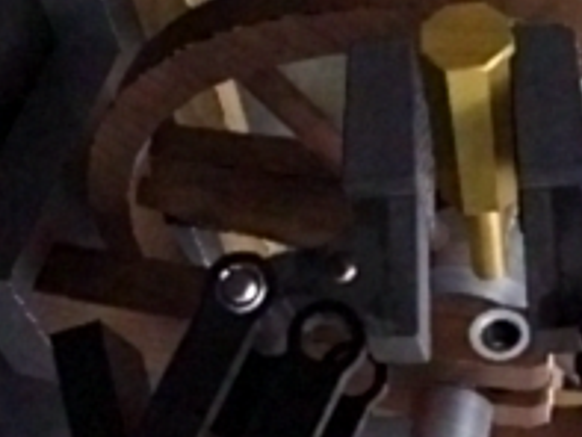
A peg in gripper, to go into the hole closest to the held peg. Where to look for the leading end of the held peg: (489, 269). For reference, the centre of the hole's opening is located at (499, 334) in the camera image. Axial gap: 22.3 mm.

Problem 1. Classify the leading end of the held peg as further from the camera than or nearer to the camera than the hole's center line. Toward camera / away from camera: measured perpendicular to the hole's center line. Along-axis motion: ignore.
nearer

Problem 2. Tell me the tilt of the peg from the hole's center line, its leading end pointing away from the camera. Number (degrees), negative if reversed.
1

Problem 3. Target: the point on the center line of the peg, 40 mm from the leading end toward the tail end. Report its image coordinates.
(469, 72)

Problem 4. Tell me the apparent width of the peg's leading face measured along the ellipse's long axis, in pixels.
37 px

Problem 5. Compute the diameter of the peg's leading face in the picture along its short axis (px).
30 px

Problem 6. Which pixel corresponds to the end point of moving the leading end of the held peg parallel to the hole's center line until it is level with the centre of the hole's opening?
(499, 347)

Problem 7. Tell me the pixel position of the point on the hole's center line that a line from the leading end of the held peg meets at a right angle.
(490, 255)
